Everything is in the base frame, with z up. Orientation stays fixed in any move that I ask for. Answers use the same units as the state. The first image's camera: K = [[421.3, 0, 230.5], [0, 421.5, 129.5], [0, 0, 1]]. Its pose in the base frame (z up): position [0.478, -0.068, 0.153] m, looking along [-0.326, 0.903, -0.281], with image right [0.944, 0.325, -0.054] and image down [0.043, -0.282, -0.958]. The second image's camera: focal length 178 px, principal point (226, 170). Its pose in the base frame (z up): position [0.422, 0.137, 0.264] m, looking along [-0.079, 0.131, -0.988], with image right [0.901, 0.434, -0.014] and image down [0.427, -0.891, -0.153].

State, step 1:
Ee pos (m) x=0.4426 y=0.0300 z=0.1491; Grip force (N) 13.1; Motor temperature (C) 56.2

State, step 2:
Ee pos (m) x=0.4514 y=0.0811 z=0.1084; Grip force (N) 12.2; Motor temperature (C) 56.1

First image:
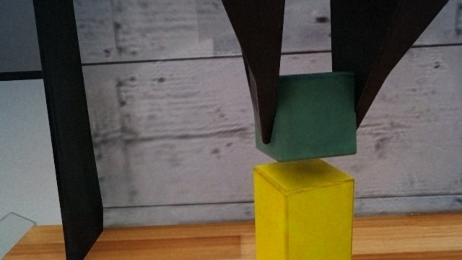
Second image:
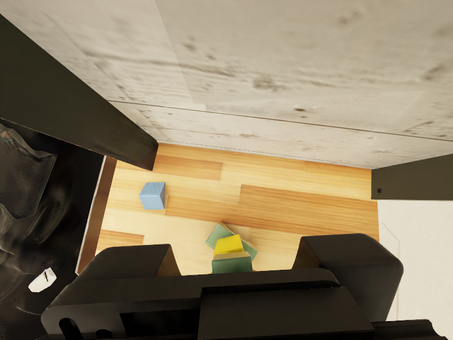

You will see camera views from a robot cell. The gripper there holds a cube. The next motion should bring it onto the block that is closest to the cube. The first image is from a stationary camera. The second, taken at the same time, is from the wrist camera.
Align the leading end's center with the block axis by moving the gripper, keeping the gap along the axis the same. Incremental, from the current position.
x=-0.0008 y=-0.0001 z=0.0000
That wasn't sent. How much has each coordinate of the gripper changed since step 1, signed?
x=0.0088 y=0.0511 z=-0.0407
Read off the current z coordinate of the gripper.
0.1084 m
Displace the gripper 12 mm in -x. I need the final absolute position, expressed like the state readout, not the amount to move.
x=0.4394 y=0.0811 z=0.1084
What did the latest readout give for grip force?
12.2 N
